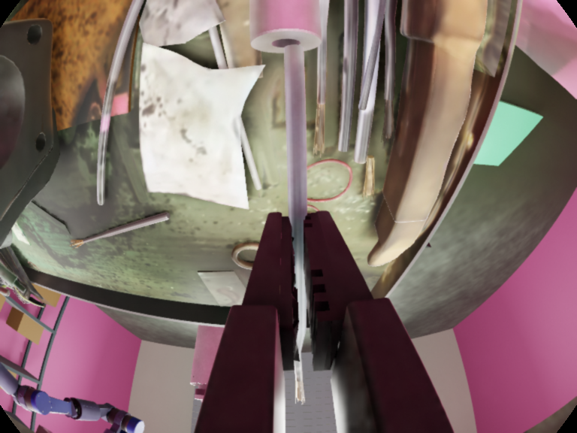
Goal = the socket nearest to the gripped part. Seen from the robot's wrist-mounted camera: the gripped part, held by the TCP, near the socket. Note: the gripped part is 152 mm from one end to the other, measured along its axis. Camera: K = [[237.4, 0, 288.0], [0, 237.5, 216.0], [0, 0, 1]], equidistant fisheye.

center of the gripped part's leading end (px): [293, 47]
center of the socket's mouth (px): [286, 43]
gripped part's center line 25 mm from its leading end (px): [297, 144]
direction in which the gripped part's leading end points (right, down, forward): [-0.03, -0.93, -0.36]
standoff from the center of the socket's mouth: 1.9 mm
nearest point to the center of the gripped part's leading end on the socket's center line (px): [286, 49]
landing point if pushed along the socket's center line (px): [293, 41]
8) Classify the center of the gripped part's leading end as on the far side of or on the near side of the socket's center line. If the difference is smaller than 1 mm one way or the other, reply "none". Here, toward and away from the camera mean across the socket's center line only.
near side
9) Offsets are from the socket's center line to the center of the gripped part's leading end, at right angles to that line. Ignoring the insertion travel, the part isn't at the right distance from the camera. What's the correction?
Move it farther from the camera.
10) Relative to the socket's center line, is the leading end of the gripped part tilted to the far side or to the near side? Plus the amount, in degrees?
1° to the far side
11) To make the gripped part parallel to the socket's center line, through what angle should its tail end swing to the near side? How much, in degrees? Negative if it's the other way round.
-1
